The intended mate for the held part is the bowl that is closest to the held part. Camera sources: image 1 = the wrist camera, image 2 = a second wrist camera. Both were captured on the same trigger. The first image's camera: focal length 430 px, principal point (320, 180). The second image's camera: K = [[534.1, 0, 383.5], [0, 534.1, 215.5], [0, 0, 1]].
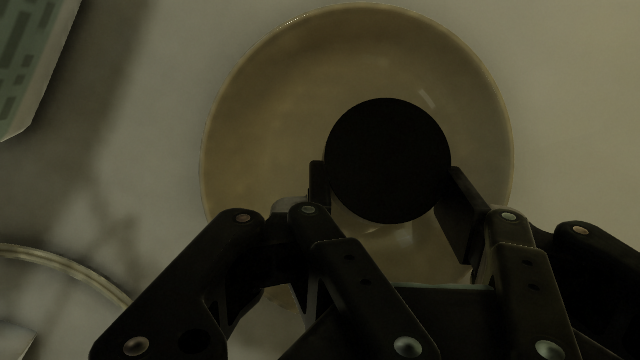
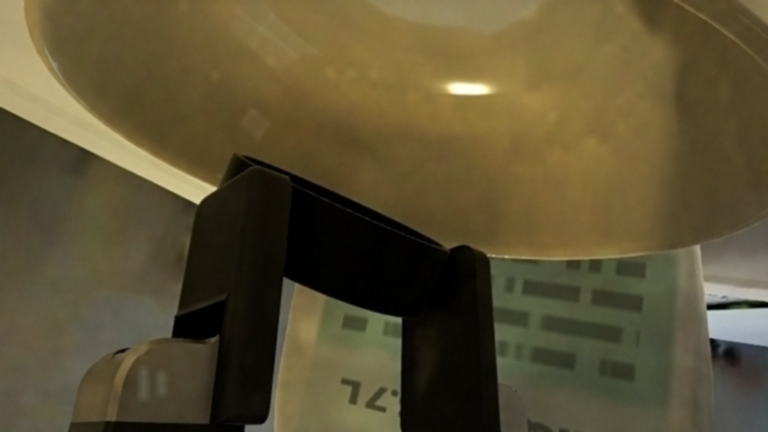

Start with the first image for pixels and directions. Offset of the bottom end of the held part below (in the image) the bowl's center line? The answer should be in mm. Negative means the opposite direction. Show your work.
Leading end at (380, 166), bowl at (360, 176)
Gap along the axis ≈ 8.8 mm
Pushed straight in, it lands at (376, 162)
Its miss has a component of 13.7 px up in the image
Scale that way ≈ 2.26 px/mm
Offset = 13.7 / 2.26 = 6.1 mm
Answer: -6.1

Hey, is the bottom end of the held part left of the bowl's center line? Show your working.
Leading end at (380, 166), bowl at (360, 176)
Gap along the axis ≈ 8.8 mm
Pushed straight in, it lands at (376, 162)
Its miss has a component of 15.4 px right
Scale that way ≈ 2.29 px/mm
Offset = 15.4 / 2.29 = 6.7 mm
Answer: no

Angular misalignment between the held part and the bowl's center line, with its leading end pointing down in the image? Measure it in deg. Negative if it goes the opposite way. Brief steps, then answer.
Leading end at (380, 166)
10 mm back along its center line: (385, 161)
If it were straight, that would be at (385, 171)
The difference has a component of 9.0 px up in the image
At about 2.52 px/mm, that's 9.0 / 2.52 = 3.6 mm
Its back end leans asin(3.6 / 10) = 21° that way, so its leading end points down in the image
Answer: 21

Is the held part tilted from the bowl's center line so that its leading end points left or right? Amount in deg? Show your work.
Leading end at (380, 166)
10 mm back along its center line: (385, 161)
If it were straight, that would be at (385, 171)
The difference has a component of 0.4 px right
At about 2.54 px/mm, that's 0.4 / 2.54 = 0.2 mm
Its back end leans asin(0.2 / 10) = 1° that way, so its leading end points left
Answer: 1 degree left
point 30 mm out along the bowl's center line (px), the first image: (373, 193)
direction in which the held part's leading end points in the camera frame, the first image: [-0.08, 0.14, 0.99]
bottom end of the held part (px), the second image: (344, 201)
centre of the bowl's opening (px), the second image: (394, 169)
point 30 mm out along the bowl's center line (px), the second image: (365, 309)
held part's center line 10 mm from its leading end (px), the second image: (325, 244)
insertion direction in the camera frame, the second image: [0.20, -0.95, 0.25]
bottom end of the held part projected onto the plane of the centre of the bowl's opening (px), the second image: (353, 162)

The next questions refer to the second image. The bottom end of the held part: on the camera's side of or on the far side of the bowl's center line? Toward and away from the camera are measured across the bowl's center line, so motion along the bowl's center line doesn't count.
far side

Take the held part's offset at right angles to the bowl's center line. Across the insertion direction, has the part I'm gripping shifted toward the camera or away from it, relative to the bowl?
It has shifted away from the camera.

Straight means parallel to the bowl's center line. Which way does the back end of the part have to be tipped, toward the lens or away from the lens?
Toward the lens

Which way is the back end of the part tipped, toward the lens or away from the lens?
Away from the lens
